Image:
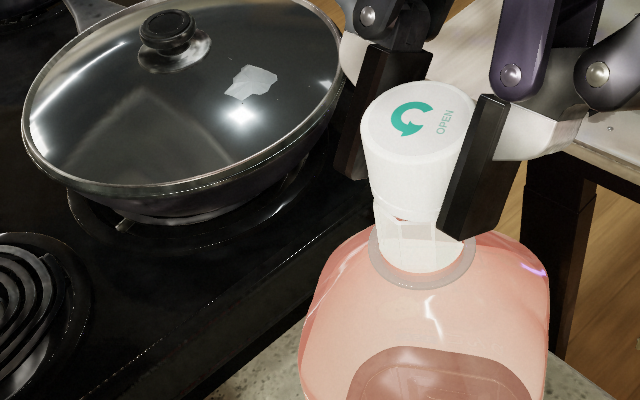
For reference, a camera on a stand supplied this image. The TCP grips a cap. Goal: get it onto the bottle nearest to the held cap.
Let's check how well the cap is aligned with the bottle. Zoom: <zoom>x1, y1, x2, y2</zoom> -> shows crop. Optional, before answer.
<zoom>330, 60, 530, 260</zoom>
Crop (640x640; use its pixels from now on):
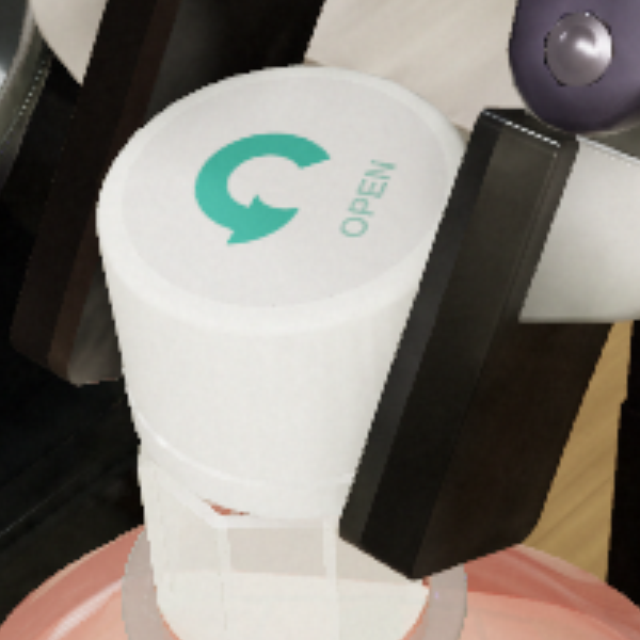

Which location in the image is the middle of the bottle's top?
(279, 423)

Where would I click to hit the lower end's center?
(306, 376)

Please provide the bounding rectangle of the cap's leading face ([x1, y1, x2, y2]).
[130, 247, 488, 520]

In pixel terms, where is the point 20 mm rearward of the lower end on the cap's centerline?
(286, 213)

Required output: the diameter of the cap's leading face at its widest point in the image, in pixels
359 px

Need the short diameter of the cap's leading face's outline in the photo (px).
270 px

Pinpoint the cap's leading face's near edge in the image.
(317, 519)

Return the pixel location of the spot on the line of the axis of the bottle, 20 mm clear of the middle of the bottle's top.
(267, 255)

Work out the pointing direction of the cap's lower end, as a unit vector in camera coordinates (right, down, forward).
[0.20, 0.63, 0.75]

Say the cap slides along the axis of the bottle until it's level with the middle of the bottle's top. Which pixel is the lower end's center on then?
(308, 410)

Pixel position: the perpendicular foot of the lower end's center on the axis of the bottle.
(277, 389)

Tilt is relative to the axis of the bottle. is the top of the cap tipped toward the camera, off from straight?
yes

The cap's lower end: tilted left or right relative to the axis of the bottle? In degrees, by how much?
right, 2°

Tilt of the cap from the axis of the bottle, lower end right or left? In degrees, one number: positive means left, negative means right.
-2

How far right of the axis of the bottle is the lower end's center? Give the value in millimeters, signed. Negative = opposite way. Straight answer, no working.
3

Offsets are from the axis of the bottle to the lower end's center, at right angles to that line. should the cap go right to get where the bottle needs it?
no

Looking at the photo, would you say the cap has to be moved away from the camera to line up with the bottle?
No

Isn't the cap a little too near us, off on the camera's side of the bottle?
No

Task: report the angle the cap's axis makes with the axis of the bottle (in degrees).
4°
